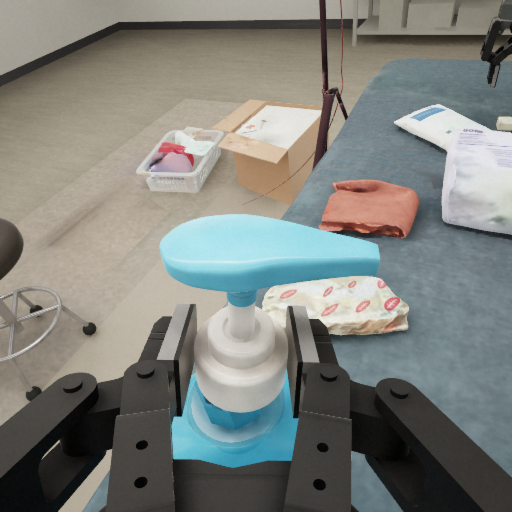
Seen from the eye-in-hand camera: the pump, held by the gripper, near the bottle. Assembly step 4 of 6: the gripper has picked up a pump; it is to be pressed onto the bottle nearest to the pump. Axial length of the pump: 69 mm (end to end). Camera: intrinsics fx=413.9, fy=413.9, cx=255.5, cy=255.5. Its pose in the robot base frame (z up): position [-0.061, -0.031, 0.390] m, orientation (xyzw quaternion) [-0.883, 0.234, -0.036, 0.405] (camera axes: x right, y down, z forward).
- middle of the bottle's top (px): [228, 379]
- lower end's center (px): [241, 370]
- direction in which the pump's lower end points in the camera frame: [-0.03, 0.75, 0.66]
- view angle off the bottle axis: 33°
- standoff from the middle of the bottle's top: 13.1 mm
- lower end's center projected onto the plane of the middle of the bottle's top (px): [245, 387]
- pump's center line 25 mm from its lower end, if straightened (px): [230, 332]
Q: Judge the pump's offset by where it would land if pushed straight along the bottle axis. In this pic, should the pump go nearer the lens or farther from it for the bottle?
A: Farther
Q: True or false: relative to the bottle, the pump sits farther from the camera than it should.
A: False
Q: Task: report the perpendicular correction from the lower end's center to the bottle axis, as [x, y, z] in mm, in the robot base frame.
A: [-4.8, 7.4, 0.0]
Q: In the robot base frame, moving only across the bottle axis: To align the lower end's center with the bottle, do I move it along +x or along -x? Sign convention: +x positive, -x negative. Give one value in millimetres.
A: -4.8
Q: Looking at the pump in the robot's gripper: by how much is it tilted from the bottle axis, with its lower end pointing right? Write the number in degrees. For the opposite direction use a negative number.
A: -9
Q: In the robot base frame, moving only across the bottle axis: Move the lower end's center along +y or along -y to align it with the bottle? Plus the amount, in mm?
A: 7.4 mm +y
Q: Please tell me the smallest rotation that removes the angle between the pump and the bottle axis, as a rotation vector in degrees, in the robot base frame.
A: [-3, -8, 0]
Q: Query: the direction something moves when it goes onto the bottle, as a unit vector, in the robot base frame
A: [0.00, 0.00, -1.00]
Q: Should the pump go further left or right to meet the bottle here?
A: left
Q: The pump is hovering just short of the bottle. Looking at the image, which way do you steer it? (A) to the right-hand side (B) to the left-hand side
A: B
